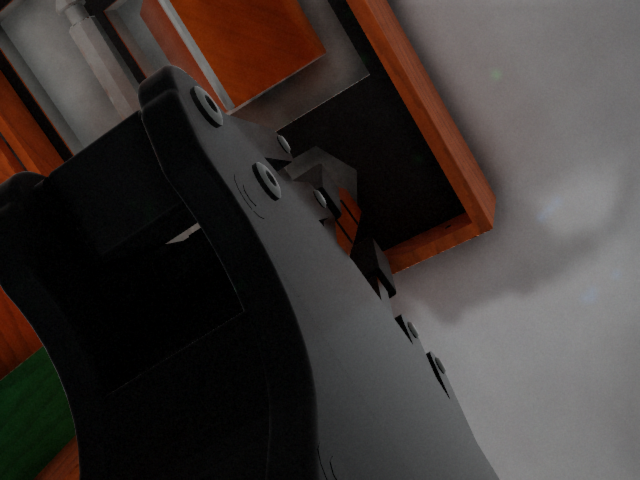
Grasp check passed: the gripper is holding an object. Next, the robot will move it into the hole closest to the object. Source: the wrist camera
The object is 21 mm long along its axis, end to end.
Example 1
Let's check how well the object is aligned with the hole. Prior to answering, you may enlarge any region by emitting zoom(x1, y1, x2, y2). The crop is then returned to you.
zoom(230, 130, 430, 330)
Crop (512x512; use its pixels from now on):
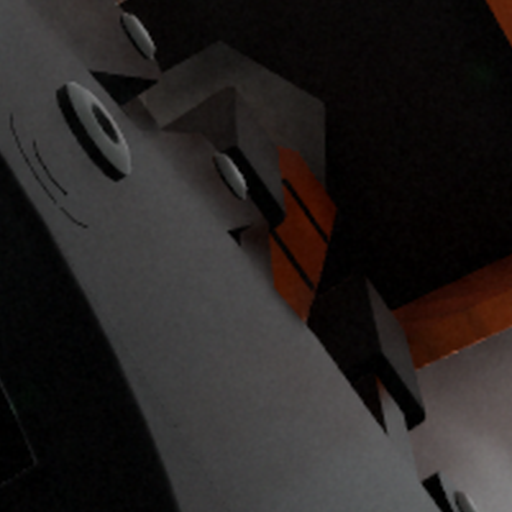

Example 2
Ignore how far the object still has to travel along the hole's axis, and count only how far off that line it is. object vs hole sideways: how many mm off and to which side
2.5 mm, right

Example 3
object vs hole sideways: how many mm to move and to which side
2.5 mm, left

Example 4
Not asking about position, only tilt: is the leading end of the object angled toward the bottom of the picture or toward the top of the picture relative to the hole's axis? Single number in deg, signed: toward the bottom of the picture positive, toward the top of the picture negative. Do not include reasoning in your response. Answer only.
-7

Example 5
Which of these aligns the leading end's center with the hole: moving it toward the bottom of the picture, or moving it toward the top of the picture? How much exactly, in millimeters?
4.5 mm up

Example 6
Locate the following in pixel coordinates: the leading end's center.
(246, 214)

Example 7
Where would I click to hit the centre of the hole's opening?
(224, 156)

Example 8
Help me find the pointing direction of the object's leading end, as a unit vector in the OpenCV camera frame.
[0.18, -0.49, 0.85]

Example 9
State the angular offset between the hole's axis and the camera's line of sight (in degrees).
24

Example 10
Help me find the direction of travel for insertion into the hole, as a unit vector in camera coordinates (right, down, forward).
[0.26, -0.37, 0.89]

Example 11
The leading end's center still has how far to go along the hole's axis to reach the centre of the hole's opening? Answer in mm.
2.0 mm

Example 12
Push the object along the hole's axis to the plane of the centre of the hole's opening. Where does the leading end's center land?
(252, 206)

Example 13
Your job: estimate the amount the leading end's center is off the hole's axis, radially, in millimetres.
5.1
